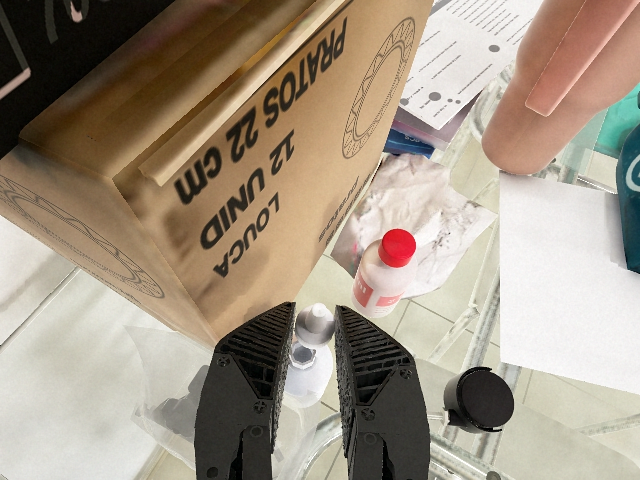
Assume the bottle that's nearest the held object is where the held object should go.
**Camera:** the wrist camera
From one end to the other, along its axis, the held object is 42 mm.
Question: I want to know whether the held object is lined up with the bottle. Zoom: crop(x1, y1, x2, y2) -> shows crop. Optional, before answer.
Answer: crop(250, 270, 360, 380)
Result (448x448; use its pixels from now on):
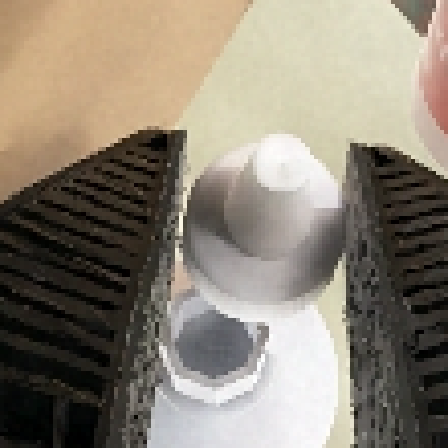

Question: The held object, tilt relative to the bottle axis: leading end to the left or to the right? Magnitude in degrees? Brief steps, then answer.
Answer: Leading end at (260, 242)
30 mm back along its center line: (274, 188)
If it were straight, that would be at (270, 166)
The difference has a component of 4.7 px to the right
At about 9.5 px/mm, that's 4.7 / 9.5 = 0.5 mm
Its back end leans asin(0.5 / 30) = 1° that way, so its leading end points to the left
Final answer: 1° left

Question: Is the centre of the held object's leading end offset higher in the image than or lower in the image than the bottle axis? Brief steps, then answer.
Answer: Leading end at (260, 242), bottle at (214, 333)
Gap along the axis ≈ 25.4 mm
Pushed straight on, it lands at (254, 292)
Its miss has a component of 41.7 px toward the top of the picture
Scale that way ≈ 7.47 px/mm
Offset = 41.7 / 7.47 = 5.6 mm
Final answer: Higher

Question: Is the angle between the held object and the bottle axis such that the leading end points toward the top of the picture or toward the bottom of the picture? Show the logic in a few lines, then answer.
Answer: Leading end at (260, 242)
30 mm back along its center line: (274, 188)
If it were straight, that would be at (270, 166)
The difference has a component of 21.8 px toward the bottom of the picture
At about 9.23 px/mm, that's 21.8 / 9.23 = 2.4 mm
Its back end leans asin(2.4 / 30) = 5° that way, so its leading end points toward the top of the picture
Final answer: Up

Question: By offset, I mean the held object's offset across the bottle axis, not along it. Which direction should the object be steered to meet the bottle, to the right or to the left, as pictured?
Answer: It should be steered to the left.

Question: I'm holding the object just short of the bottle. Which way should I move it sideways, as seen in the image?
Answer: Left.
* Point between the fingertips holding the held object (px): (266, 161)
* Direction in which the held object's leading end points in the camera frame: [-0.06, 0.40, 0.92]
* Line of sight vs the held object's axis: 11°
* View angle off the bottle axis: 12°
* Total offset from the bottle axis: 7.6 mm
